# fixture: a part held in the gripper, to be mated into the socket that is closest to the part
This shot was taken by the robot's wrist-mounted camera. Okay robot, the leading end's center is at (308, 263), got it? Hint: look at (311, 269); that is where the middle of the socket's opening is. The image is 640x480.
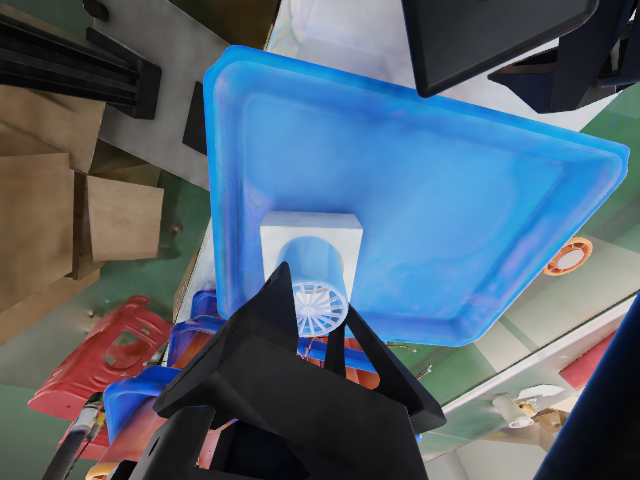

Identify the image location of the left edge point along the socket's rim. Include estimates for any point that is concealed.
(278, 270)
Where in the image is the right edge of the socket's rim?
(344, 268)
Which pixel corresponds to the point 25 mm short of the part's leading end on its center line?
(308, 281)
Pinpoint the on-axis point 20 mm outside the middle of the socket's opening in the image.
(311, 284)
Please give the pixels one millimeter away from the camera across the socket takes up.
0.9
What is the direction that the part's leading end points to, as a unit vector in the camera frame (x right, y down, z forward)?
[-0.04, -0.48, 0.88]
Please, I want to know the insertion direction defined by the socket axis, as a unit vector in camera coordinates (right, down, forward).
[-0.05, -0.47, 0.88]
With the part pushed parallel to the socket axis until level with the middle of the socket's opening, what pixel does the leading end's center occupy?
(308, 261)
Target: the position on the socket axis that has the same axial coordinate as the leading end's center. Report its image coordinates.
(311, 270)
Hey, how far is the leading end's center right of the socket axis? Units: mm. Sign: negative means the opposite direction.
-2.8
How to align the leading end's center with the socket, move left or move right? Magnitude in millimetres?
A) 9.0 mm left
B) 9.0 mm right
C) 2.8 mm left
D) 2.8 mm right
D
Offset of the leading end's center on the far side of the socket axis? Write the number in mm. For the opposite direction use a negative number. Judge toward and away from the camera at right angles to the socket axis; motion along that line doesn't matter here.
-8.5
